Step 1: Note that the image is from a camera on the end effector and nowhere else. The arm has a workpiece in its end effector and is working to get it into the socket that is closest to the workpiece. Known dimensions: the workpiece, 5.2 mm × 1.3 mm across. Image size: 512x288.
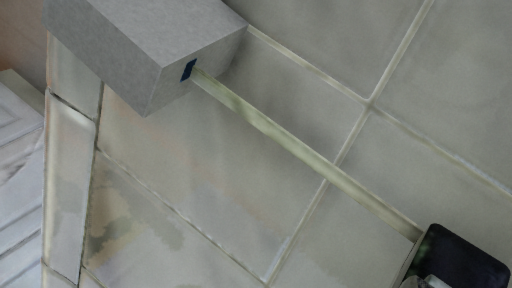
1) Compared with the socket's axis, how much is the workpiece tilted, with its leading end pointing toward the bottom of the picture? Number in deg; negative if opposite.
5

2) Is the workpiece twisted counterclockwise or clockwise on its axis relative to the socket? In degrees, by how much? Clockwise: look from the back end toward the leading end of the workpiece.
Can't tell exactly from this view: probably between 9° clockwise and 20° counterclockwise. I'd look again from closer, or from another side.

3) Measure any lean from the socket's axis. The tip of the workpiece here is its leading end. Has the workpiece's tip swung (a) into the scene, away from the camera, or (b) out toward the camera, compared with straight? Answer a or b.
a

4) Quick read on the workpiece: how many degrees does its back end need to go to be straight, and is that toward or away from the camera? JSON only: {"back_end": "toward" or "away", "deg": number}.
{"back_end": "away", "deg": 8}

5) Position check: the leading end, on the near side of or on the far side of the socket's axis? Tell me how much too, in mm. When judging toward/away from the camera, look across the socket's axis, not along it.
Near side, 0.2 mm

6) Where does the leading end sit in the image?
(192, 72)

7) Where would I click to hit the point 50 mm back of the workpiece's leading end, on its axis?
(318, 163)

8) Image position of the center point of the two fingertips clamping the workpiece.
(457, 260)

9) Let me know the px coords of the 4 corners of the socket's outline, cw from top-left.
(187, 63), (197, 57), (189, 77), (179, 82)

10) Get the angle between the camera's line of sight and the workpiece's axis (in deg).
62°

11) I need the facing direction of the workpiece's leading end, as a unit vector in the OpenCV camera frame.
[-0.76, -0.57, 0.31]

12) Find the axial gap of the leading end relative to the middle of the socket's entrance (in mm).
1.4 mm

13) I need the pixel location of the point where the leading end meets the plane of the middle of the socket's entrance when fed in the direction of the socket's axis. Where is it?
(189, 69)

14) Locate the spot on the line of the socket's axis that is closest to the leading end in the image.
(191, 73)

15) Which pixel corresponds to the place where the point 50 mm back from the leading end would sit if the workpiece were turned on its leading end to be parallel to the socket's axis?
(311, 176)
